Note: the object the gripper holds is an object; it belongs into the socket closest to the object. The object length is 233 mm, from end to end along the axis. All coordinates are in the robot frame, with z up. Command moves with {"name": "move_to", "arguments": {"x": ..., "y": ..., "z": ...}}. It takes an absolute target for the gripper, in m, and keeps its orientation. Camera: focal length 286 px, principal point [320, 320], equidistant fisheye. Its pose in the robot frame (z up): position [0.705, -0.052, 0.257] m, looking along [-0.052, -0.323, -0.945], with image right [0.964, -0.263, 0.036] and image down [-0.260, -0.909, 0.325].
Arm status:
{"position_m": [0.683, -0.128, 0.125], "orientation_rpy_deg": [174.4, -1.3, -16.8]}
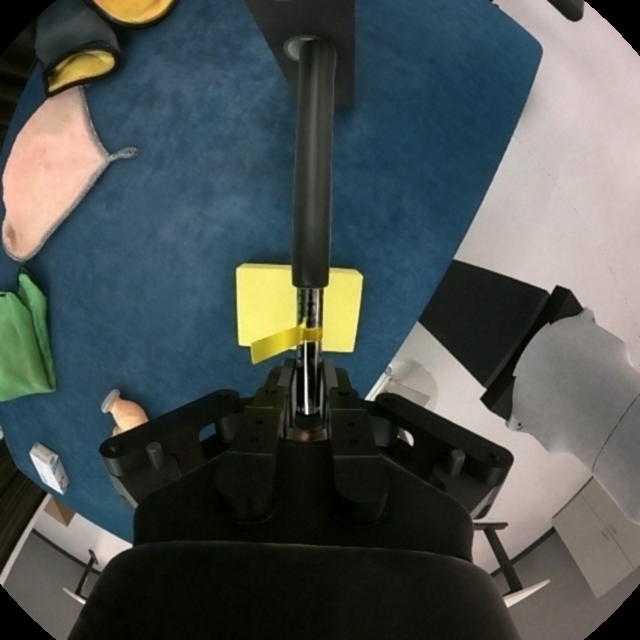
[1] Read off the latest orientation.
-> [174.4, -1.3, -16.8]
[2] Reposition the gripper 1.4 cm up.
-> {"name": "move_to", "arguments": {"x": 0.683, "y": -0.128, "z": 0.139}}
